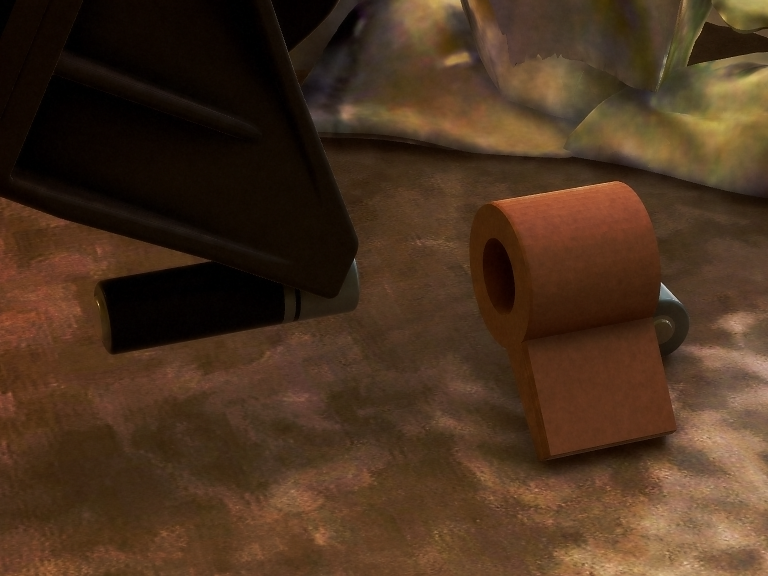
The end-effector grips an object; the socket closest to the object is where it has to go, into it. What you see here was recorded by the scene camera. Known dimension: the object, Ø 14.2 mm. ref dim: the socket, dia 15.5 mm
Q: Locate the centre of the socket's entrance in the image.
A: (498, 276)
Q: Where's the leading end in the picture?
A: (353, 273)
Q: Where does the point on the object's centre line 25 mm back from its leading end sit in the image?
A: (229, 296)
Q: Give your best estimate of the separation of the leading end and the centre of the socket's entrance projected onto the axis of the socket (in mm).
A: 28.9 mm
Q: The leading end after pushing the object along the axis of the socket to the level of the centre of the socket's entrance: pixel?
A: (491, 249)
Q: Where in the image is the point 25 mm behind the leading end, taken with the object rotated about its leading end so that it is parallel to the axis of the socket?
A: (229, 295)
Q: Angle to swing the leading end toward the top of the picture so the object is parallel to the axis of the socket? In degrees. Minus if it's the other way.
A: -0.4
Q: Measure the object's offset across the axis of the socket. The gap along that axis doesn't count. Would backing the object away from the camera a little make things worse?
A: Yes
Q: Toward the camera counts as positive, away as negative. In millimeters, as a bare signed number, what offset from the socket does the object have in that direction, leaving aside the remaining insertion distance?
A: -1.3
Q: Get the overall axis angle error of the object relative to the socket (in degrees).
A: 0.8°
